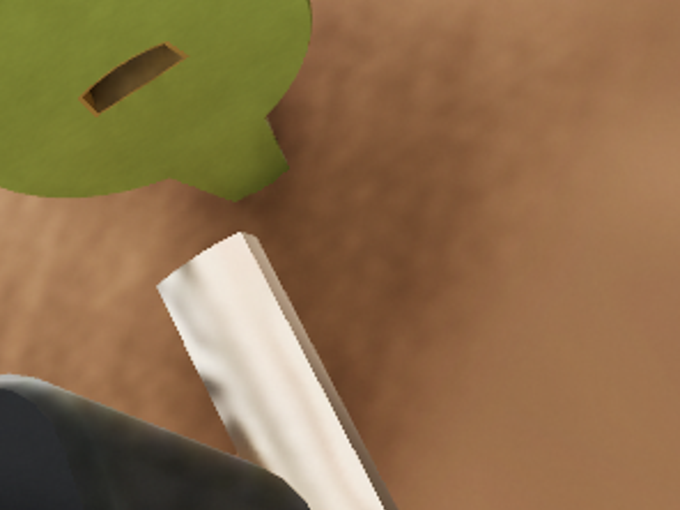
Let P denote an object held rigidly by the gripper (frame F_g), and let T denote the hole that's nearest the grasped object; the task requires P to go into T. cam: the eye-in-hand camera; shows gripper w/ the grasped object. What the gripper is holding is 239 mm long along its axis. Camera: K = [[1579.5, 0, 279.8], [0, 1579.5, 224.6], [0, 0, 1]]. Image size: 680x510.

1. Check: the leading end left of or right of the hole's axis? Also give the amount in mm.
right, 0.1 mm
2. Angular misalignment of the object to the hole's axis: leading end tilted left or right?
left
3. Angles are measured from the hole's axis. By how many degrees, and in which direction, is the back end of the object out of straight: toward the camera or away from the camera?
9°, away from the camera
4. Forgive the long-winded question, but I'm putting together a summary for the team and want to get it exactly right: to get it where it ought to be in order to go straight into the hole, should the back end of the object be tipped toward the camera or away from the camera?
Toward
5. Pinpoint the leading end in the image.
(203, 261)
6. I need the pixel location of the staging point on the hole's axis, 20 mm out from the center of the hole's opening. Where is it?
(177, 197)
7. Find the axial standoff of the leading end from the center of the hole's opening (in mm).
29.9 mm
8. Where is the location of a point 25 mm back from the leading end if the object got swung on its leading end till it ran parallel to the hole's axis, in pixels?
(274, 441)
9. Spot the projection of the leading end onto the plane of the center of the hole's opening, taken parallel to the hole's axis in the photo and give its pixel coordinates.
(130, 76)
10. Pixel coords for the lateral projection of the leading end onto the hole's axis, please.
(202, 262)
